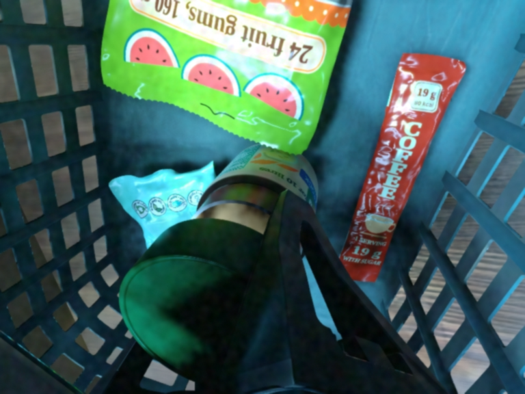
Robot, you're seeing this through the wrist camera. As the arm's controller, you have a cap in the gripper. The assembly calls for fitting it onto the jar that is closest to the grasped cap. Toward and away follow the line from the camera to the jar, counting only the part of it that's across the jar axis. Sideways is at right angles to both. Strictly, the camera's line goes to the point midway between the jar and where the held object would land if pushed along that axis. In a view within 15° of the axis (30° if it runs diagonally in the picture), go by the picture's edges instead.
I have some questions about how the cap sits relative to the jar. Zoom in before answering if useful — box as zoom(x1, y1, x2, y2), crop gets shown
zoom(120, 80, 420, 380)
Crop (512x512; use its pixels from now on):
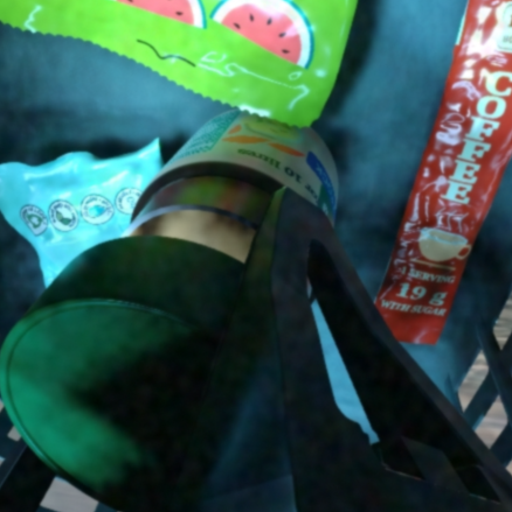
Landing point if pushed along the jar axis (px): [214, 282]
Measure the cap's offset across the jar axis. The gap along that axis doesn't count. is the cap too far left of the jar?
no
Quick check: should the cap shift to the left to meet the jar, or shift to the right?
It should shift to the left.
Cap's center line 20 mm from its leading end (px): [145, 428]
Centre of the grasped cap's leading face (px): [178, 357]
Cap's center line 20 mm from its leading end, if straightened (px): [145, 427]
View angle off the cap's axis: 49 deg
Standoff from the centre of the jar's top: 30.1 mm
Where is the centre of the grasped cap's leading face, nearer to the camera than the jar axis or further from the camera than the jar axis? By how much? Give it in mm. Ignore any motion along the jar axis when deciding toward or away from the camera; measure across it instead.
Nearer, 5.5 mm
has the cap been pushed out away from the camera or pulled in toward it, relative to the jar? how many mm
pulled in toward the camera, 5.5 mm
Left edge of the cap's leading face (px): [50, 295]
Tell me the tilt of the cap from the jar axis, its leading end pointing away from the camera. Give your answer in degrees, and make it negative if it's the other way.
-1
